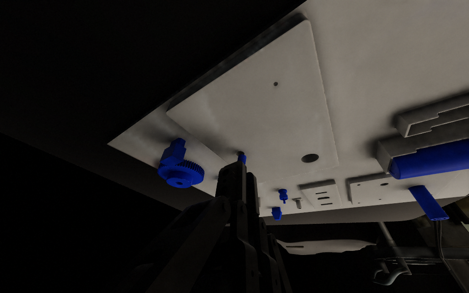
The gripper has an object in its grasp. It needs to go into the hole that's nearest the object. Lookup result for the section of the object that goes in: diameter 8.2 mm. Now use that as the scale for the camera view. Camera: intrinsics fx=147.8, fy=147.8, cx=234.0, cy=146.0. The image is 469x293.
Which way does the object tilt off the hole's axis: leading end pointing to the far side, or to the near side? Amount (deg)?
Can't tell exactly from this view: probably between 15° to the near side and 21° to the far side. A closer look or another angle would help.

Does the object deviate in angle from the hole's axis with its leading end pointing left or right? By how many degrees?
Hard to tell from this view: somewhere between 11° left and 25° right. A closer look or another angle would help.

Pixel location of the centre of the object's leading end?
[242, 156]

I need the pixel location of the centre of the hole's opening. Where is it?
[239, 153]

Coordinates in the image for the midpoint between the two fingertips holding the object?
[239, 178]

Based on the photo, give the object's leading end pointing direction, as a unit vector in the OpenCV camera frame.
[0.18, -0.73, 0.66]

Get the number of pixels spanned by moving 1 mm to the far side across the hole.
0.6

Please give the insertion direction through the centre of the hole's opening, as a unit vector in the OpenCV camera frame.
[0.04, -0.79, 0.61]

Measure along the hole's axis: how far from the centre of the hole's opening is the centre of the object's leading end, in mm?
5.4 mm

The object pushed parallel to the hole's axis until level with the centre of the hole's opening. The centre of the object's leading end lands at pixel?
[242, 152]
